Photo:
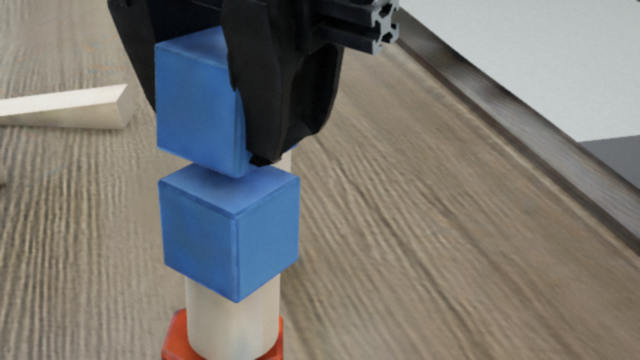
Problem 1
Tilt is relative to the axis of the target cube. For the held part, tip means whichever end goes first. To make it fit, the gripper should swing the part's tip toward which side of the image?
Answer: Right
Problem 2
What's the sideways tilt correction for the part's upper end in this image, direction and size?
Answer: Left, 3°
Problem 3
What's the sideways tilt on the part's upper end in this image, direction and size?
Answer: Right, 3°
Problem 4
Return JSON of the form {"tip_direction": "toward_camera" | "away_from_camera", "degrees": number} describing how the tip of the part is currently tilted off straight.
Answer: {"tip_direction": "toward_camera", "degrees": 2}
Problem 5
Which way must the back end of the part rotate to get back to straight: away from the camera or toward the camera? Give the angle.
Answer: Toward the camera, 2°
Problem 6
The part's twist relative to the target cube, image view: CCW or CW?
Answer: CCW
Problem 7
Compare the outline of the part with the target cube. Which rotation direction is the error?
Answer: Counterclockwise
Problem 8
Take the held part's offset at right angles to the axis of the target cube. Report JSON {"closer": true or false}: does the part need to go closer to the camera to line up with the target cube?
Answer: {"closer": true}
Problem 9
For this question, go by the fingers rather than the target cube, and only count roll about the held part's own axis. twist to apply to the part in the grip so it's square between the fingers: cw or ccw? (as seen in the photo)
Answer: cw
